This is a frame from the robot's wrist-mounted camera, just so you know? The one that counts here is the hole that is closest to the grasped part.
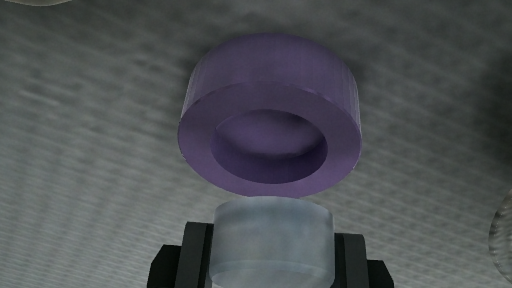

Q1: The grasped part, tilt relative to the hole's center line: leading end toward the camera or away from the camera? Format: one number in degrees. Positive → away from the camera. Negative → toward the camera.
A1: -11

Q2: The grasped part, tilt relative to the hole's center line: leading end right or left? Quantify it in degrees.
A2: 1 degree left

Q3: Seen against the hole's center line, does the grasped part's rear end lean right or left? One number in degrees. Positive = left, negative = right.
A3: -1

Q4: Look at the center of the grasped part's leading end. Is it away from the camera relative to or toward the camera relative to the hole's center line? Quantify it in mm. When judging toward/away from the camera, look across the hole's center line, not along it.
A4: 2 mm toward

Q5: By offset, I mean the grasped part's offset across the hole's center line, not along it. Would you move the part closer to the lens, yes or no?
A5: No
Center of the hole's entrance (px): [268, 150]
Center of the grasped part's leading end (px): [273, 218]
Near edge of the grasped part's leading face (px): [275, 196]
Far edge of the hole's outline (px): [266, 183]
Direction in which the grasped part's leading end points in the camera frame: [0.06, -0.88, 0.47]
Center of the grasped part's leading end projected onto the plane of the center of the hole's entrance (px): [277, 146]
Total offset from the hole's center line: 3 mm
